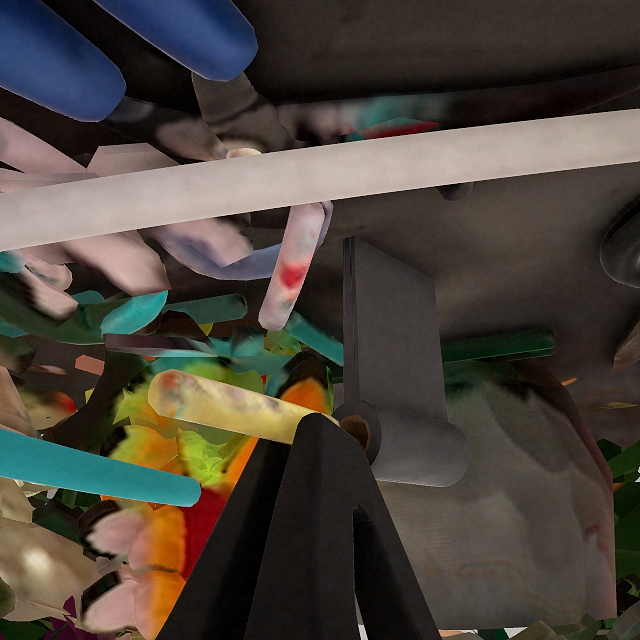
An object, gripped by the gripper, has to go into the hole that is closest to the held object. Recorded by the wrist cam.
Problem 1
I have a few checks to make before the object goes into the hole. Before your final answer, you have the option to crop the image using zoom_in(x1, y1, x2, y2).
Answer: zoom_in(220, 340, 450, 570)
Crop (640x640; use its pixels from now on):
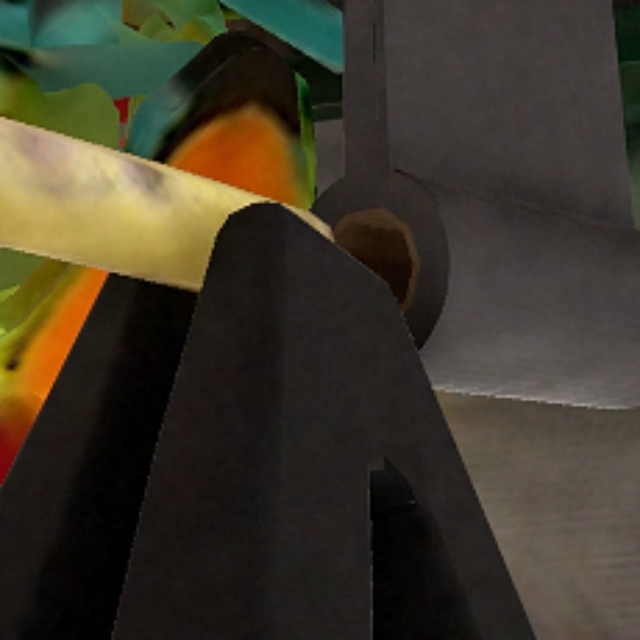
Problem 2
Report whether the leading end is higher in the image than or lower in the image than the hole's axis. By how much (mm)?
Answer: Lower, 0.3 mm
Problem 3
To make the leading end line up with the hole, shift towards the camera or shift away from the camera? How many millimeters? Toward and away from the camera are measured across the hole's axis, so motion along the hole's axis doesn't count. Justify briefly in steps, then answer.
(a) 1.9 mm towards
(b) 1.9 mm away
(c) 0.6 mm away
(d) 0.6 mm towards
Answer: Leading end at (316, 268), hole at (366, 271)
Gap along the axis ≈ 7.0 mm
Pushed straight in, it lands at (387, 280)
Its miss has a component of 22.3 px towards the camera
Scale that way ≈ 11.84 px/mm
Offset = 22.3 / 11.84 = 1.9 mm
Final answer: b
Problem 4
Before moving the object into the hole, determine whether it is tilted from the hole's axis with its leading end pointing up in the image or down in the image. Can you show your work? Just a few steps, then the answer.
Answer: Leading end at (316, 268)
20 mm back along its center line: (72, 203)
If it were straight, that would be at (72, 224)
The difference has a component of 21.0 px up in the image
At about 18.8 px/mm, that's 21.0 / 18.8 = 1.1 mm
Its tail end leans asin(1.1 / 20) = 3° that way, so its leading end points down in the image
Final answer: Down
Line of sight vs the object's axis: 43°
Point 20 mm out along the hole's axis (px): (144, 232)
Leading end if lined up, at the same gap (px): (294, 259)
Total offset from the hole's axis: 1.9 mm
